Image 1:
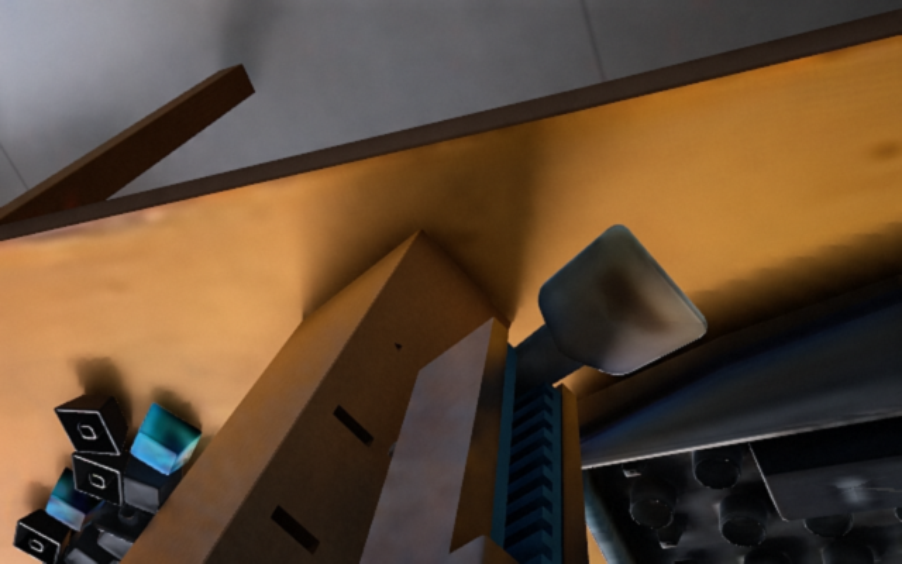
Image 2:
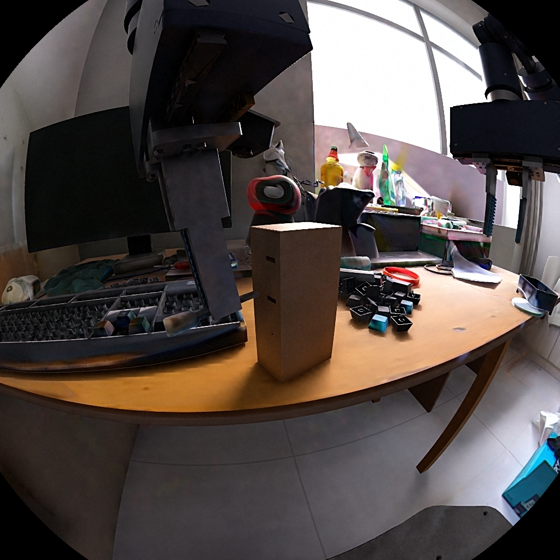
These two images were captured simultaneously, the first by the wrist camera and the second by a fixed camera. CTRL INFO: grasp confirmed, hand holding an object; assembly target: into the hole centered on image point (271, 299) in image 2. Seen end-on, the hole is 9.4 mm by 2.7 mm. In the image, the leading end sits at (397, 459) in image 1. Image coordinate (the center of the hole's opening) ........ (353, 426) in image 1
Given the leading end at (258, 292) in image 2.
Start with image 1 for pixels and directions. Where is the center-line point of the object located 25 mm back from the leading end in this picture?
(498, 392)

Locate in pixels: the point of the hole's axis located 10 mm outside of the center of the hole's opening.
(389, 404)

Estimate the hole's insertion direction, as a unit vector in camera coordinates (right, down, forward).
[-0.68, 0.48, 0.55]

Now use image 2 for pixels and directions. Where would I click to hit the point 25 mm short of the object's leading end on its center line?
(221, 306)

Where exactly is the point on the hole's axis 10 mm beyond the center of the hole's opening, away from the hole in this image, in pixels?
(256, 303)

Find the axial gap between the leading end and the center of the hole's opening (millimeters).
4.0 mm

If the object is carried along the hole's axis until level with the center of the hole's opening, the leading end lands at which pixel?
(263, 291)

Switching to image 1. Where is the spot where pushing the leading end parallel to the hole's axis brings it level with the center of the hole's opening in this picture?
(383, 467)

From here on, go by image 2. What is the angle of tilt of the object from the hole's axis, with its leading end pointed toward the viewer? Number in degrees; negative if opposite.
1

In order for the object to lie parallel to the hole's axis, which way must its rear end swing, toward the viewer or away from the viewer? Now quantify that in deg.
Toward, 1°

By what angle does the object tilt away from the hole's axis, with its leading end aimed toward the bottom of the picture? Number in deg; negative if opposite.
-6

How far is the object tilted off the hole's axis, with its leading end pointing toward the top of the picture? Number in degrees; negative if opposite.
6

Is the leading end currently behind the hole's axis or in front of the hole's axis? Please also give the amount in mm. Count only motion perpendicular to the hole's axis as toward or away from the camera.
Behind, 7.0 mm

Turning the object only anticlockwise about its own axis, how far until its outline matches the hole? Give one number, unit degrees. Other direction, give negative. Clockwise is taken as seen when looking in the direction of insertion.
-5

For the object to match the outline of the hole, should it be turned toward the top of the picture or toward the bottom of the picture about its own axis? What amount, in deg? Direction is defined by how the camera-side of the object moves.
Down, 5°

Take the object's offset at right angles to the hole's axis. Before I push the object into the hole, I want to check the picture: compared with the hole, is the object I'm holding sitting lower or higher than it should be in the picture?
higher

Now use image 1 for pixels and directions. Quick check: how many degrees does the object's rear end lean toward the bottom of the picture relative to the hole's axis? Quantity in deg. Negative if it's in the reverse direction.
-3

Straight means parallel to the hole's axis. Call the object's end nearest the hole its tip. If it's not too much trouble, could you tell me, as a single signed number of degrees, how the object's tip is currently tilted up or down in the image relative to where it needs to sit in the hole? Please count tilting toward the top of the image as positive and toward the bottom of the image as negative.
-3°
